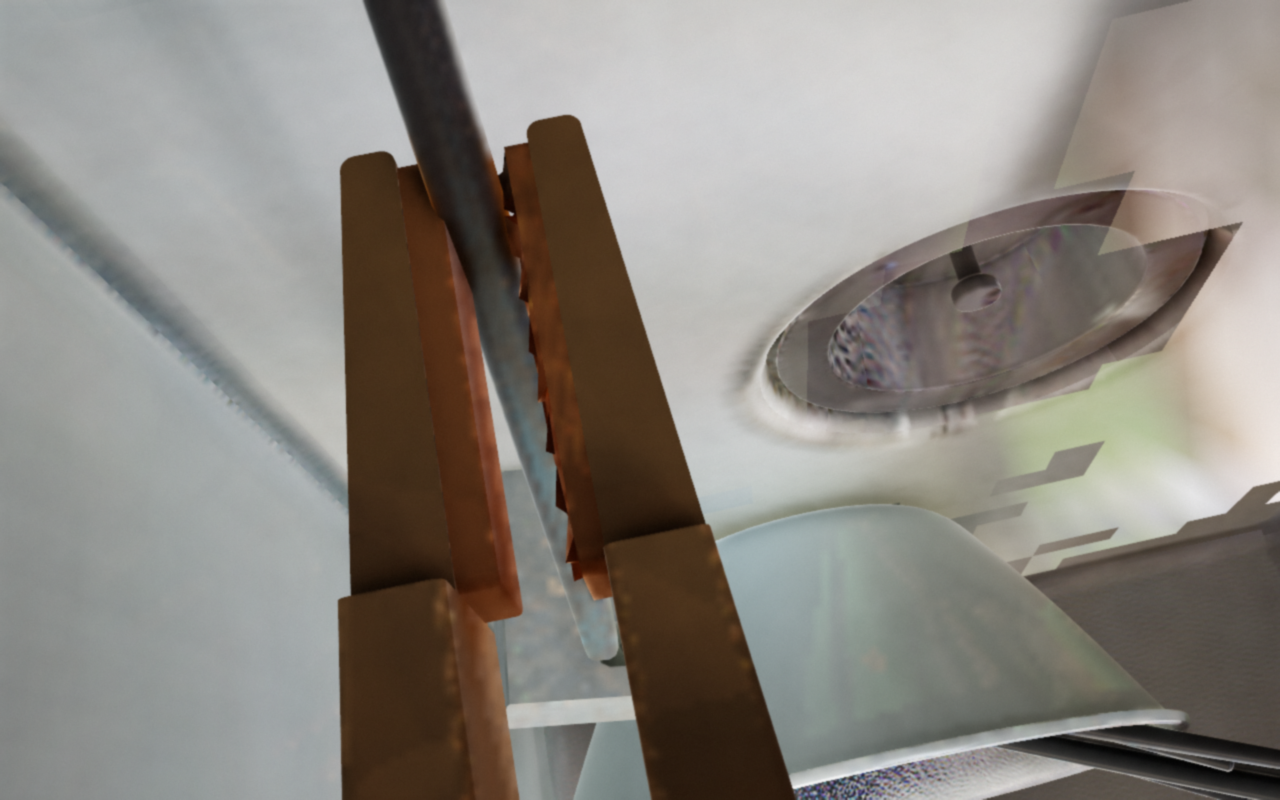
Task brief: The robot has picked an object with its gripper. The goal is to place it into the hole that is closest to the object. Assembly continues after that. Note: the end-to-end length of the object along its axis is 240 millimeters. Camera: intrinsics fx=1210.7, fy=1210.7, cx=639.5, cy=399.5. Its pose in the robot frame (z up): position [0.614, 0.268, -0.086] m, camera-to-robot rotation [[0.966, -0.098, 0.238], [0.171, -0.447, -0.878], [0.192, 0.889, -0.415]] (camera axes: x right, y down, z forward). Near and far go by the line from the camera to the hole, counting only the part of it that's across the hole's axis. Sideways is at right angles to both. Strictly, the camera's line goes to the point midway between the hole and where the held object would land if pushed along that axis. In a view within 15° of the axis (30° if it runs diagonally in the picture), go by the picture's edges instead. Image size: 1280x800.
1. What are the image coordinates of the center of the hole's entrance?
(616, 643)

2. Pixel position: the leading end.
(601, 642)

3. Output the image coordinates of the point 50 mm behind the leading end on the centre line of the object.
(585, 591)

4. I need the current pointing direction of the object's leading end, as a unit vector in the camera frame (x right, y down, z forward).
[0.03, 0.37, 0.93]

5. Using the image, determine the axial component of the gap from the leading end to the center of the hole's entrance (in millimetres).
22.2 mm

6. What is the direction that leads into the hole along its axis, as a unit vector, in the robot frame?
[0.00, -1.00, 0.00]

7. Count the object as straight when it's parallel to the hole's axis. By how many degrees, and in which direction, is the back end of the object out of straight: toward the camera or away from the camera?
10°, toward the camera

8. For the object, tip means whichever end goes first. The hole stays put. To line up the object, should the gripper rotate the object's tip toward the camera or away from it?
Rotate the tip 10° toward the camera.

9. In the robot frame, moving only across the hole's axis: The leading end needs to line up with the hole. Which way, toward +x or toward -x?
+x

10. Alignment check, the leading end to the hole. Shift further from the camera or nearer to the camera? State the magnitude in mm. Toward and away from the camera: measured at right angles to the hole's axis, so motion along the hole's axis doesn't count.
further, 8.7 mm

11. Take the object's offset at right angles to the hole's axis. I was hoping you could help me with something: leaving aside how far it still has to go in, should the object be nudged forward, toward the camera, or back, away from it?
back

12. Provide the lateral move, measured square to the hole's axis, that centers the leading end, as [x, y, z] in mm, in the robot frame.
[7.9, 0.0, -4.8]

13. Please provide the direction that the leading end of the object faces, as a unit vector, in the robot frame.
[0.21, -0.98, -0.05]
